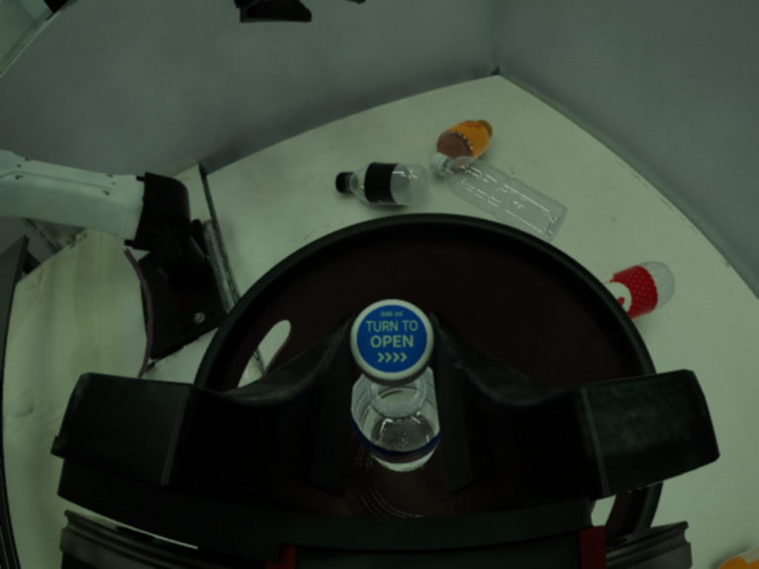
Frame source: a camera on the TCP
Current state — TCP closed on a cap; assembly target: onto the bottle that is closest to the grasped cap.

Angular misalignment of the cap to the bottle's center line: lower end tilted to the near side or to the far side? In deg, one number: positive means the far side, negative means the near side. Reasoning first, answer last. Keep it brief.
If it were straight, the cap would be seen about 23° from end-on
It's seen about 13° from end-on
Its rear end leans 23 - 13 = 10° to the near side, so its lower end points to the far side
=> 10
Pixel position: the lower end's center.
[392, 347]
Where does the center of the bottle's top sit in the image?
[396, 381]
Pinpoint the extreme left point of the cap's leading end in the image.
[353, 352]
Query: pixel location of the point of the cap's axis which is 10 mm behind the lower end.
[392, 341]
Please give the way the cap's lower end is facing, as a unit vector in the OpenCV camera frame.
[0.06, 0.39, 0.92]
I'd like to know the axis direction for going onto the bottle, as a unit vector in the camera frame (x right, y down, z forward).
[0.08, 0.54, 0.84]
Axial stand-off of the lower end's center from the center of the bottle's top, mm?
35.7 mm
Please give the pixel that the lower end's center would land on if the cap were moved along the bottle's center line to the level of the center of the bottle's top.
[396, 376]
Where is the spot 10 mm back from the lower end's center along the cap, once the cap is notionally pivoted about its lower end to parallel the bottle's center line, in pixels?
[391, 336]
